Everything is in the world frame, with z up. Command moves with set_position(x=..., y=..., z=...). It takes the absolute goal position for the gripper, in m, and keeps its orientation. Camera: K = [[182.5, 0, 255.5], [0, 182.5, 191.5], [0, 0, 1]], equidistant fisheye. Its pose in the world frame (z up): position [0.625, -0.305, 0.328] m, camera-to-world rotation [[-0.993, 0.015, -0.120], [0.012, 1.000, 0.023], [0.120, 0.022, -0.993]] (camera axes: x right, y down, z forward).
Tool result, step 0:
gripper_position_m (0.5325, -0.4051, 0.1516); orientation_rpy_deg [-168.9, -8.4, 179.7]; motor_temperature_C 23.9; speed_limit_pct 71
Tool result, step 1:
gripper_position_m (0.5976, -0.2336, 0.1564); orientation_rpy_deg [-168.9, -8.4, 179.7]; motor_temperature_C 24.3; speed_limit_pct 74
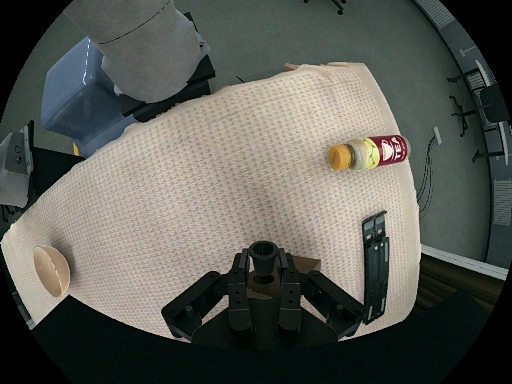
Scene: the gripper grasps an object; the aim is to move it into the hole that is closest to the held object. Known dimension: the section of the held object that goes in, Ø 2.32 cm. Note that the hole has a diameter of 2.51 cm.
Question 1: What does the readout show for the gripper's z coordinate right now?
0.1564 m
